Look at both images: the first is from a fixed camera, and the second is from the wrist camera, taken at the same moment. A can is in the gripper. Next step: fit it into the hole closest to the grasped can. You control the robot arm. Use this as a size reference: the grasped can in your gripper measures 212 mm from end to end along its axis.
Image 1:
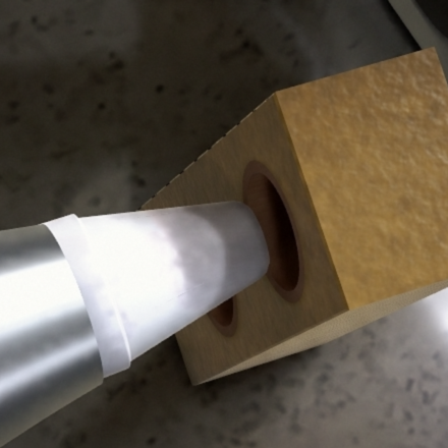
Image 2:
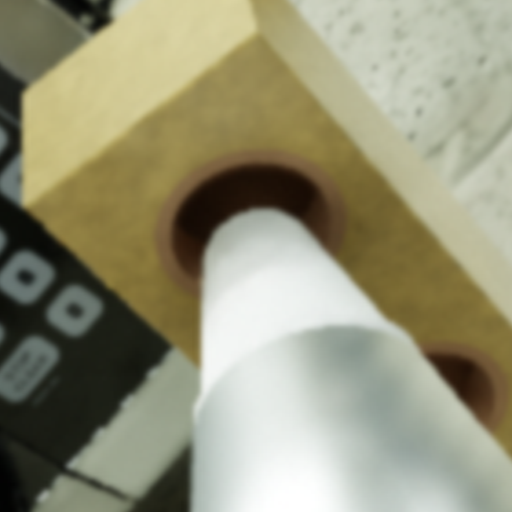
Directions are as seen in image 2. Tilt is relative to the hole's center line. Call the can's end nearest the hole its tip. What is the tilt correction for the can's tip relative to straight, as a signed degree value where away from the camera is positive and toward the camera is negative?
+4.5°

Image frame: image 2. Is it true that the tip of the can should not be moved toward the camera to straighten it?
Yes

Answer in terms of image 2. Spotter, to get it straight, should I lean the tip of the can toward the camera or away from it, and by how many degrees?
Away from the camera, 4.5°

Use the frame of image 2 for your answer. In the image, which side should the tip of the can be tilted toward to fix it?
Right

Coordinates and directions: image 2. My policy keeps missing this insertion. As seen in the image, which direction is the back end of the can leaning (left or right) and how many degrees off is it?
Right, 4.5 degrees

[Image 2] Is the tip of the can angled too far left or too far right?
Too far left
